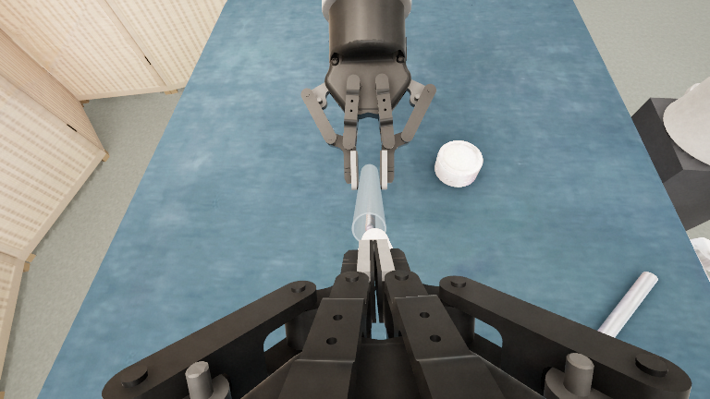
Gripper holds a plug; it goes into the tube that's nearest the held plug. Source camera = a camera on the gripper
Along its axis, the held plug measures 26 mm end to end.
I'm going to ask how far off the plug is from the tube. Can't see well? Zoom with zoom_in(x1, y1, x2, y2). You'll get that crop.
zoom_in(330, 180, 430, 280)
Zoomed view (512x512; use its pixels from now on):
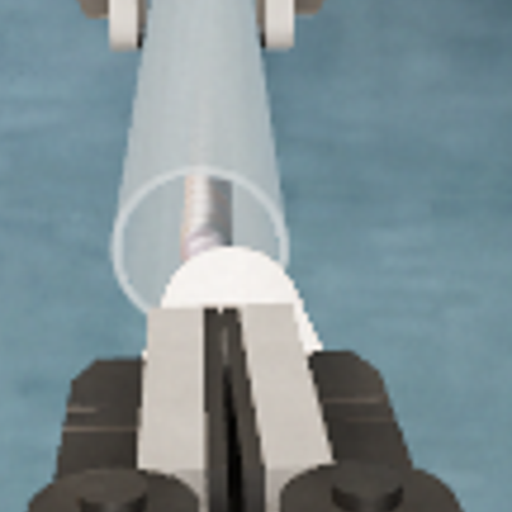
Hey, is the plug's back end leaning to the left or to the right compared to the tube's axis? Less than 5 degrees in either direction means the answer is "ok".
ok
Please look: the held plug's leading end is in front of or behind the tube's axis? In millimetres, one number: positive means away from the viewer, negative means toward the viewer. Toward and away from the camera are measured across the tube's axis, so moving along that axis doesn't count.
3.0
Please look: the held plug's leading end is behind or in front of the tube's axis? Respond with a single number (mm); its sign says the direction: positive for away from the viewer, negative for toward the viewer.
3.0
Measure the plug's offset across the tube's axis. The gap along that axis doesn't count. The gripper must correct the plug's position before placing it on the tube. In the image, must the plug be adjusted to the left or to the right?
To the left
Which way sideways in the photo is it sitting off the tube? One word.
right
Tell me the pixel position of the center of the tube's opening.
[199, 251]
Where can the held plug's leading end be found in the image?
[230, 307]
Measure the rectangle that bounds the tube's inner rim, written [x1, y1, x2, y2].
[122, 176, 276, 324]
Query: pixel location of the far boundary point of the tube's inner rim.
[202, 324]
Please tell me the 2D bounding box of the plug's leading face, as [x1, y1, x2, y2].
[163, 245, 298, 369]
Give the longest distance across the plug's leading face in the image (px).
136
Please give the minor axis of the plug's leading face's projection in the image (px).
124
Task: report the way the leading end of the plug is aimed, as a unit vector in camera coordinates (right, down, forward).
[0.04, -0.28, 0.96]
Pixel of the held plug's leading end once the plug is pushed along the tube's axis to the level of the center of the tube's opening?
[228, 274]
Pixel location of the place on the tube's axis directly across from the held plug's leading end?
[200, 283]
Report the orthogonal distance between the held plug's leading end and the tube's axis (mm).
4.5
